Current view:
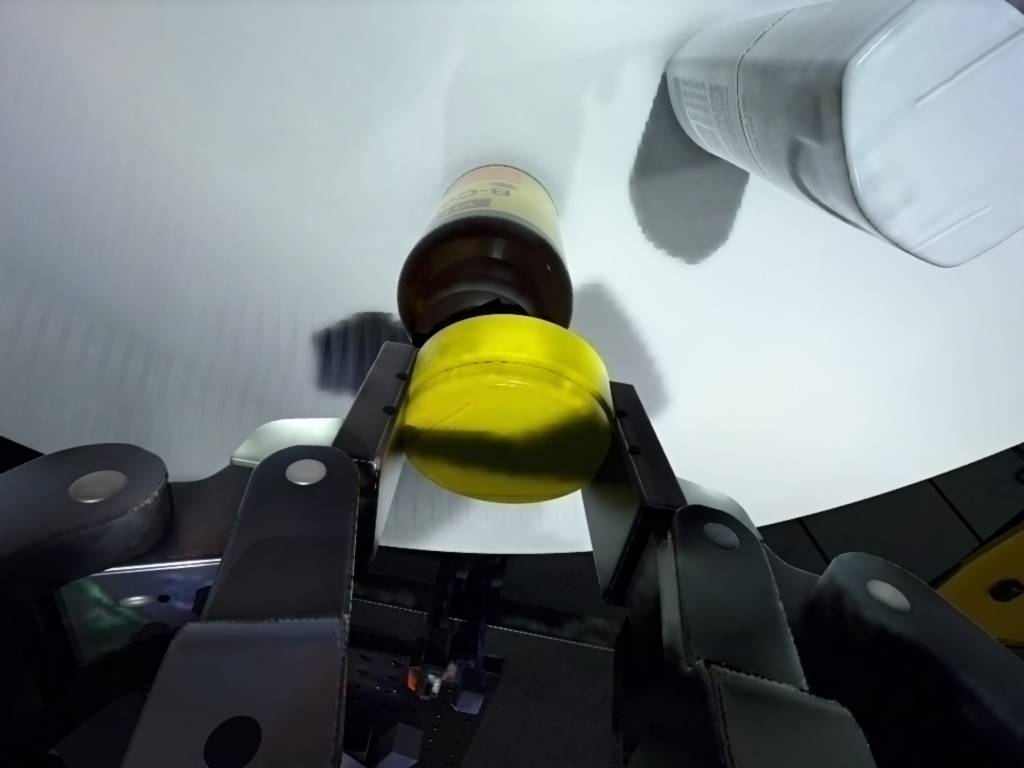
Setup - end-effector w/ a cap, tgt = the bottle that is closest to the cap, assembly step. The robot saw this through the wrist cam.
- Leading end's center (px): (509, 391)
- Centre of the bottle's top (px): (477, 351)
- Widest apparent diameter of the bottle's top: 133 px
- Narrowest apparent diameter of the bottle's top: 115 px
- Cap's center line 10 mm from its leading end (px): (505, 430)
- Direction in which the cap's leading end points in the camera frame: [0.07, -0.73, 0.68]
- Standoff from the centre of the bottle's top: 19.4 mm
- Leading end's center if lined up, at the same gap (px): (470, 398)
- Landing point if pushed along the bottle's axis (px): (511, 345)
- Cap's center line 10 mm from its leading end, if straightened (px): (508, 421)

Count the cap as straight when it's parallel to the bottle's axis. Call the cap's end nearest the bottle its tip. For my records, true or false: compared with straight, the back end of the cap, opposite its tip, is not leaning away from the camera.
False

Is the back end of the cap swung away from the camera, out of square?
Yes

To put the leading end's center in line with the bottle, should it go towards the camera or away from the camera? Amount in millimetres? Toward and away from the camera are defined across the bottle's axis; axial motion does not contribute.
2.9 mm away
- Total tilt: 14°
